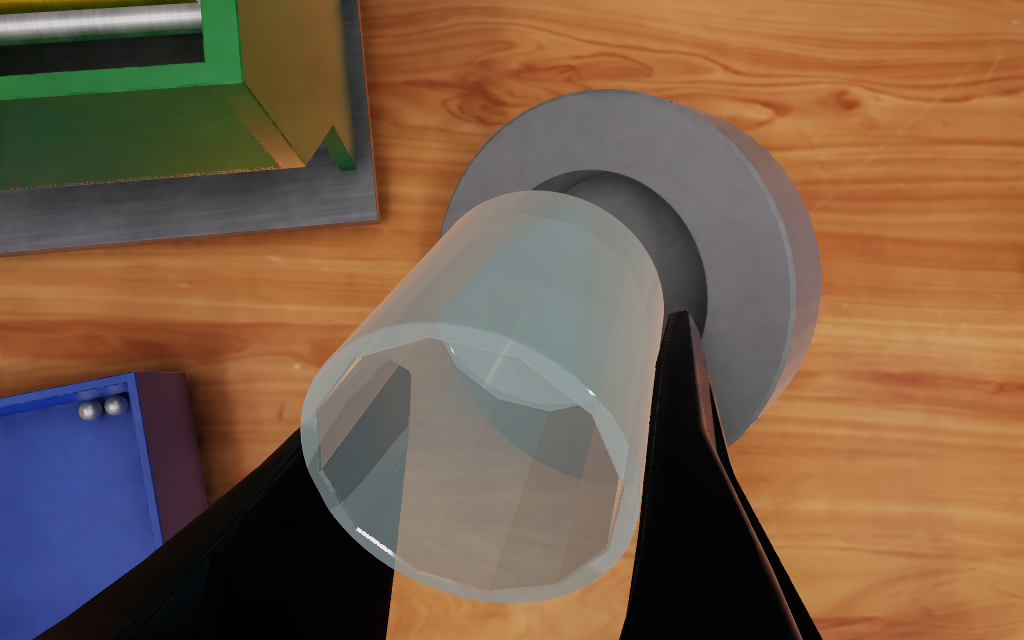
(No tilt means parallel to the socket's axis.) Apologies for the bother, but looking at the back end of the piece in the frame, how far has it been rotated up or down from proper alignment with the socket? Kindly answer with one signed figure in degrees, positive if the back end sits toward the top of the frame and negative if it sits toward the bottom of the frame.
-22°
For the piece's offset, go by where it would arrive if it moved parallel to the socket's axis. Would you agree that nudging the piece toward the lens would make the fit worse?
No
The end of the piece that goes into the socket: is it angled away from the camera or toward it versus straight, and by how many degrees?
Away from the camera, 12°
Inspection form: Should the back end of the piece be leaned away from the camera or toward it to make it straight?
The back end should be leaned 12° away from the camera.
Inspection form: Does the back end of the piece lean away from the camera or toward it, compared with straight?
The back end leans 12° toward the camera.
